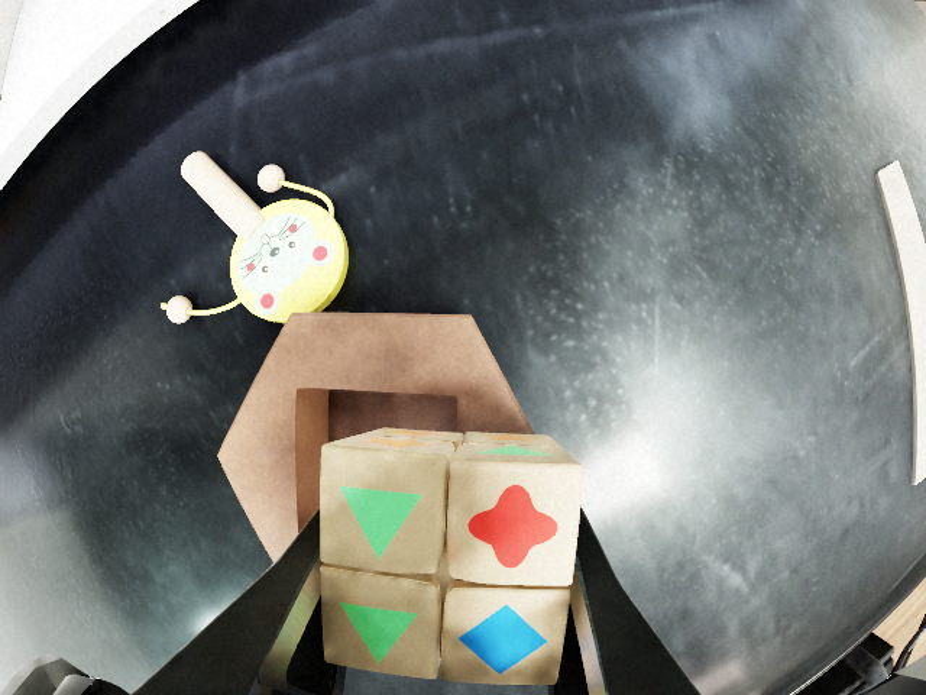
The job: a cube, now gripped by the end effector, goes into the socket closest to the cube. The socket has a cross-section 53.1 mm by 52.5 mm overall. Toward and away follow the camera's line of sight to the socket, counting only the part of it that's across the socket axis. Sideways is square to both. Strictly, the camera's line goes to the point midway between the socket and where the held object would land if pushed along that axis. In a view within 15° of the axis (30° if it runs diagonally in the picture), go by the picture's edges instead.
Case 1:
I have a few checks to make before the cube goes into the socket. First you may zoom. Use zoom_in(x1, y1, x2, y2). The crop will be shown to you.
zoom_in(120, 145, 670, 695)
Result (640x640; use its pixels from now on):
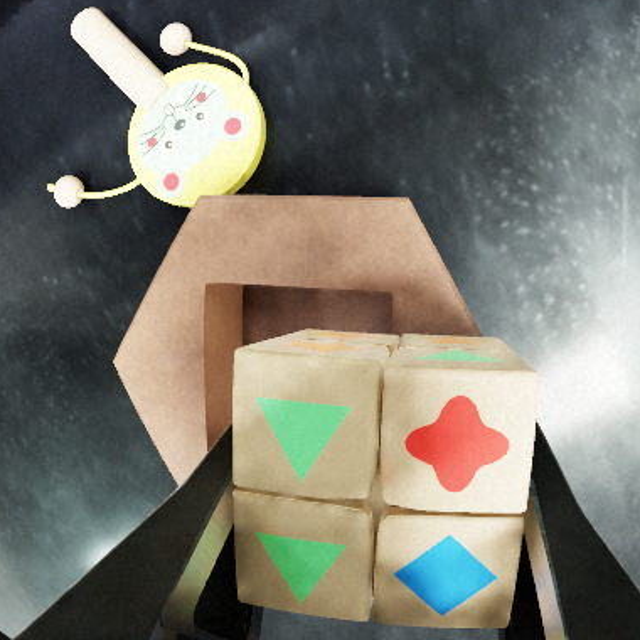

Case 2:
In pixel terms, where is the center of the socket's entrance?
(292, 384)

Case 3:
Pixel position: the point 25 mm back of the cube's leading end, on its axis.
(388, 460)

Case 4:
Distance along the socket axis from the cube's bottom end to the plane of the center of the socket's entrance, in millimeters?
5.6 mm

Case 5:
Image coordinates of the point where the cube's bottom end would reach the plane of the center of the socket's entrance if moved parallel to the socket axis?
(398, 421)

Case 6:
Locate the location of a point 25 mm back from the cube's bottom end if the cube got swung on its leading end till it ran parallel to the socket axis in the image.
(387, 465)

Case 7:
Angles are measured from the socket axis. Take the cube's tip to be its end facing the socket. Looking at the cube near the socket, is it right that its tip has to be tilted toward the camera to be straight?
Yes

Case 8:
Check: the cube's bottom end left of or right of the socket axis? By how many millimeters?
28.9 mm right

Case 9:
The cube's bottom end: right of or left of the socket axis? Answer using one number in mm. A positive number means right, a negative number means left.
28.9

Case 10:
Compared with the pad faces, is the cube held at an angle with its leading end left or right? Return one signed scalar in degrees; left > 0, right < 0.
-1.0
